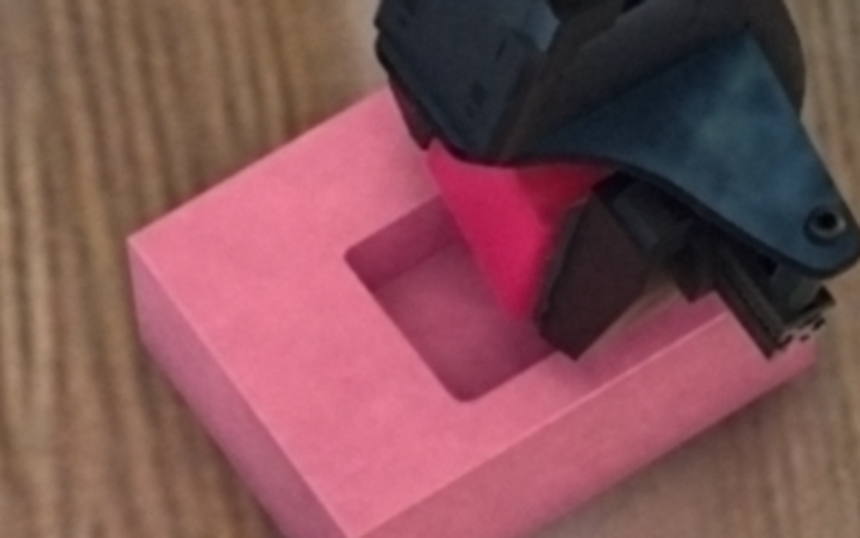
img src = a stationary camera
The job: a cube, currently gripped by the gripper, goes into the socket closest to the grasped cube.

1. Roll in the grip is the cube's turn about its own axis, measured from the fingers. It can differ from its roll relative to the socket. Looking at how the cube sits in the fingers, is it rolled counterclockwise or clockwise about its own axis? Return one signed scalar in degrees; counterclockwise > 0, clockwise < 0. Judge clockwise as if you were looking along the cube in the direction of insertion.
-10

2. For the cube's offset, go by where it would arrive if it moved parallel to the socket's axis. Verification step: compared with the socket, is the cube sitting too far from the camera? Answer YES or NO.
YES

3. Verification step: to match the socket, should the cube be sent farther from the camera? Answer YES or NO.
NO

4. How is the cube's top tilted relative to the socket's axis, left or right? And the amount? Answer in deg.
12° right

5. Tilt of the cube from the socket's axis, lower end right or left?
left

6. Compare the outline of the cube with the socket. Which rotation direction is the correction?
Counterclockwise

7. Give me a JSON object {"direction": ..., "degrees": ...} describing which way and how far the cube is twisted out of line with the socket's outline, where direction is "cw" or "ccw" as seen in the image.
{"direction": "cw", "degrees": 7}
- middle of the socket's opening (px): [491, 276]
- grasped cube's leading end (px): [554, 210]
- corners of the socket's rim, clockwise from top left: [339, 253], [524, 144], [644, 299], [458, 410]
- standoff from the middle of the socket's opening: 4.3 mm
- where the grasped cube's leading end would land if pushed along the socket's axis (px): [555, 224]
